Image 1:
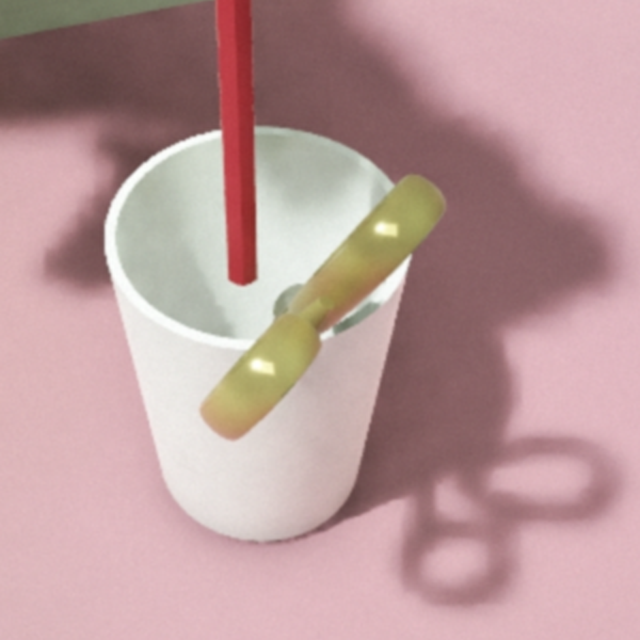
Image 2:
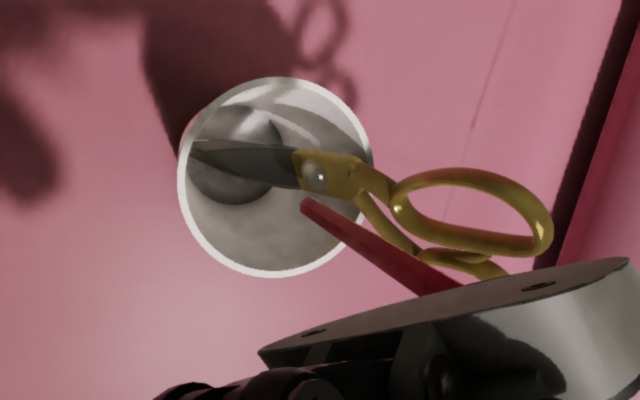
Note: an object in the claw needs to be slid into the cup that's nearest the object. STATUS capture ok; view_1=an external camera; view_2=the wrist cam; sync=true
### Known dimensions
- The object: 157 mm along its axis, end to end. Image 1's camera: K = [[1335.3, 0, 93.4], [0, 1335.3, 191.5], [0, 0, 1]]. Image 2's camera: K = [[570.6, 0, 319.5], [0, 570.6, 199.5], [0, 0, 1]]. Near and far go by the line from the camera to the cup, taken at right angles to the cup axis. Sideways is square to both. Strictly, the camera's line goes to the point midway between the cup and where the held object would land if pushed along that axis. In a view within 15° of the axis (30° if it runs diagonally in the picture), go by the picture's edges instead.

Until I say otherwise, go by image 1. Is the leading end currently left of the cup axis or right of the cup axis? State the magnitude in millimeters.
4 mm left

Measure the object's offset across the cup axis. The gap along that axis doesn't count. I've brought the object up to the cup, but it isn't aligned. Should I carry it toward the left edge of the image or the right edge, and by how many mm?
The right edge, 4 mm

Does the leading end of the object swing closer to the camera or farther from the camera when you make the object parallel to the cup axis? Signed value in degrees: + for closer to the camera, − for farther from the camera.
-1

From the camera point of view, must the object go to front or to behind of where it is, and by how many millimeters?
To behind, 16 mm

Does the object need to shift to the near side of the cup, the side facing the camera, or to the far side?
far
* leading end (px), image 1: (242, 274)
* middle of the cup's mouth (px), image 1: (256, 230)
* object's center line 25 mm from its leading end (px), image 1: (240, 206)
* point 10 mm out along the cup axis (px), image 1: (255, 204)
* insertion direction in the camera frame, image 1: [0.10, 0.71, 0.69]
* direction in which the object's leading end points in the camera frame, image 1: [0.10, 0.73, 0.68]
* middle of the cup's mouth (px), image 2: (280, 179)
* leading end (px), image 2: (308, 206)
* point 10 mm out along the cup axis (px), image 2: (286, 183)
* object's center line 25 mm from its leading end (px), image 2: (326, 217)
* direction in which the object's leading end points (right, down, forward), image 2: [-0.29, -0.16, 0.94]
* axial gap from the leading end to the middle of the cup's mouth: 0 mm
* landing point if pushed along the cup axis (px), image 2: (308, 206)
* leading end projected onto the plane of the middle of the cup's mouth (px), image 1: (242, 275)
